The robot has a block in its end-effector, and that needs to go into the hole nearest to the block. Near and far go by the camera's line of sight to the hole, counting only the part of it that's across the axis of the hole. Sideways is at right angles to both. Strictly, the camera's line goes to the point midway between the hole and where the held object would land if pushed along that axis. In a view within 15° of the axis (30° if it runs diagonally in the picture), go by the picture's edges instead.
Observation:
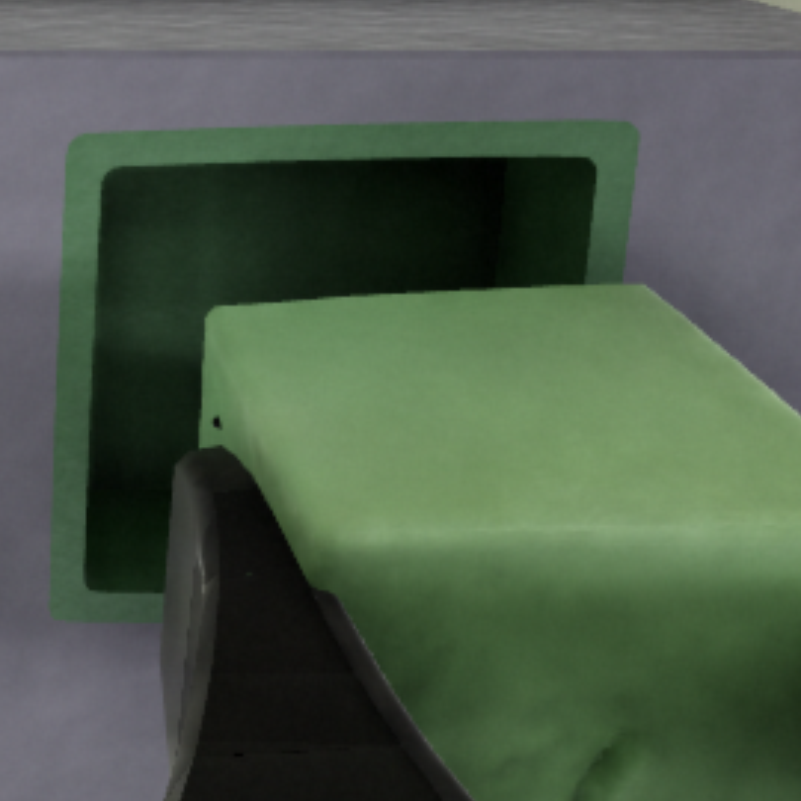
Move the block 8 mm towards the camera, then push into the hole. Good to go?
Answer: Not yet. Swing the block's back end 4° towards the camera, pivoting on its leading end. Then make that move, and push it straight in.
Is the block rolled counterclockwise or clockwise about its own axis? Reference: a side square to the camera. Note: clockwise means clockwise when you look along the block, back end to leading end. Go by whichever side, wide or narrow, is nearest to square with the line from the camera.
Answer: Clockwise
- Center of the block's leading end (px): [410, 488]
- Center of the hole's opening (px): [328, 384]
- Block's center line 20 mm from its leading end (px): [505, 627]
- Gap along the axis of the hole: 6 mm
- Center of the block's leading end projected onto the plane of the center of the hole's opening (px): [390, 456]
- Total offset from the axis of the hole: 9 mm
